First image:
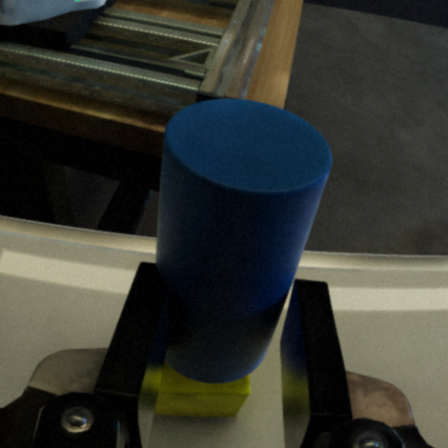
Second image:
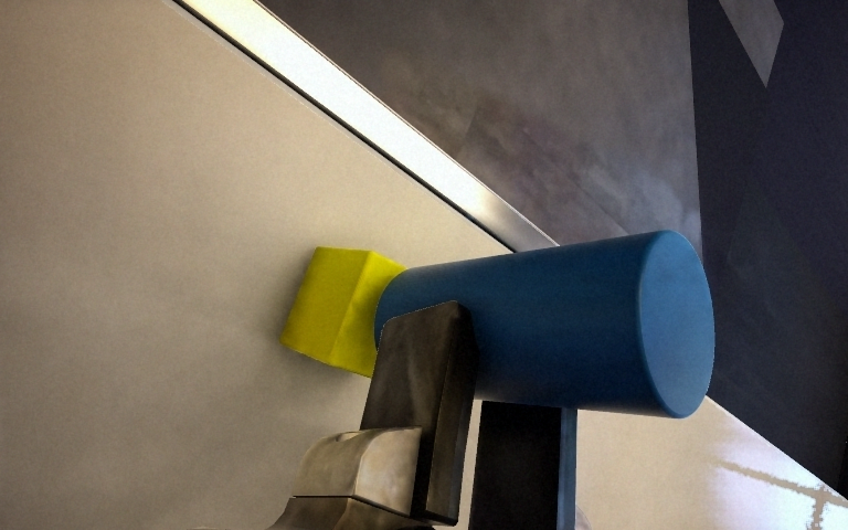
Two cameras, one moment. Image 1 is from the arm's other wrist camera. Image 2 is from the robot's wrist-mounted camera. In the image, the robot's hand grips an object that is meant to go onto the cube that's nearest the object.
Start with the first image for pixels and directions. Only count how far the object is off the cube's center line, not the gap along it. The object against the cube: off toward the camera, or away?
away
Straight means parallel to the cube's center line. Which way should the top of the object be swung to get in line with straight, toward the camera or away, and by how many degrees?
Toward the camera, 10°
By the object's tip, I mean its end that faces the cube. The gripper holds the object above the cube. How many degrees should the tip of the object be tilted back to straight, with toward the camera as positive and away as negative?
-10°
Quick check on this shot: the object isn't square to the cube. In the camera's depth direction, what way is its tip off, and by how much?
Toward the camera, 10°
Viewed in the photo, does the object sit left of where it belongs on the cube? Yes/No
No
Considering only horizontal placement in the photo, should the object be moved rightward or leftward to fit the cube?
It should be moved leftward.
